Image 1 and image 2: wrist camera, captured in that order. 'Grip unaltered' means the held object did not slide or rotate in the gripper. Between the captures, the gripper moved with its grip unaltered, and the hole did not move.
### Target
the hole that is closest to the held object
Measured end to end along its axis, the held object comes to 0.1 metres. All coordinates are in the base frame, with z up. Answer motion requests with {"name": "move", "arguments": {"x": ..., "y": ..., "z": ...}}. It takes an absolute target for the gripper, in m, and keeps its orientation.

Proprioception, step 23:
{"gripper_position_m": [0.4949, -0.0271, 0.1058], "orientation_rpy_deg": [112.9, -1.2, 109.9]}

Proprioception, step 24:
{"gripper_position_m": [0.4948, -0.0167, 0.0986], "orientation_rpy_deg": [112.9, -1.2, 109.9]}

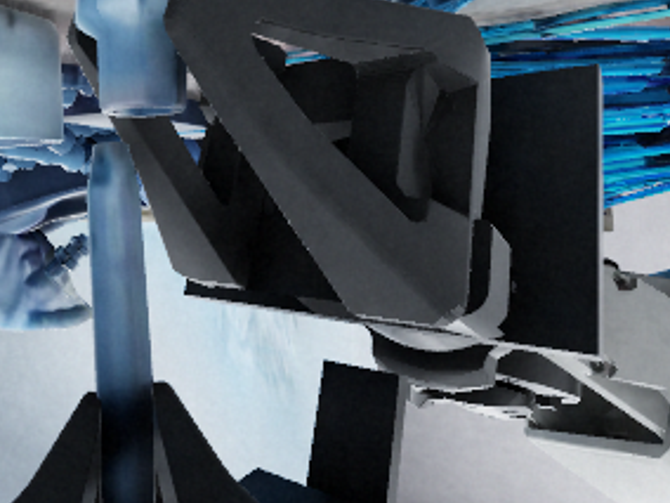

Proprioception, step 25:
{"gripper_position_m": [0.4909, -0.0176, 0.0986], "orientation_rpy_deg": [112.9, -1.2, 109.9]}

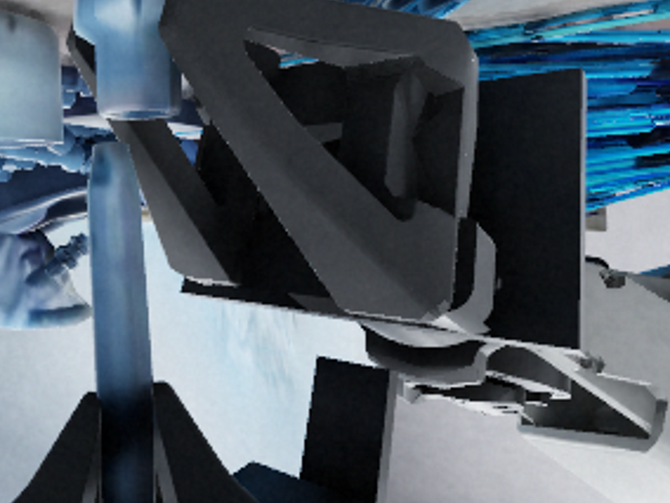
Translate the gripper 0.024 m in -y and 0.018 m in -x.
{"name": "move", "arguments": {"x": 0.4729, "y": -0.0416, "z": 0.0986}}
